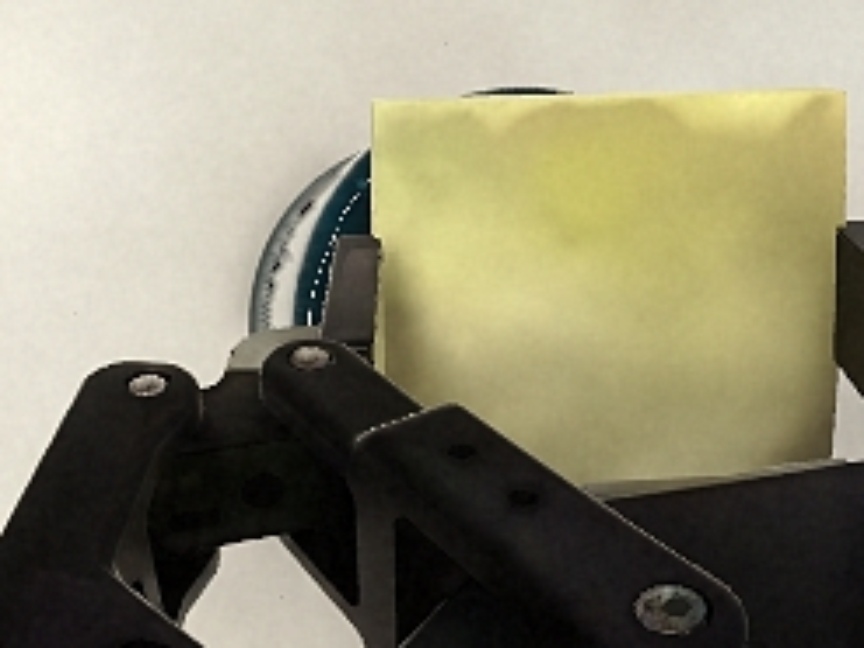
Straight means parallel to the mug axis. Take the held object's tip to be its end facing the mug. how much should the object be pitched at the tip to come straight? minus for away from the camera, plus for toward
+13°

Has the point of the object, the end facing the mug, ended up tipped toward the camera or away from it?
Away from it

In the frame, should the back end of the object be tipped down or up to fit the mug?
up
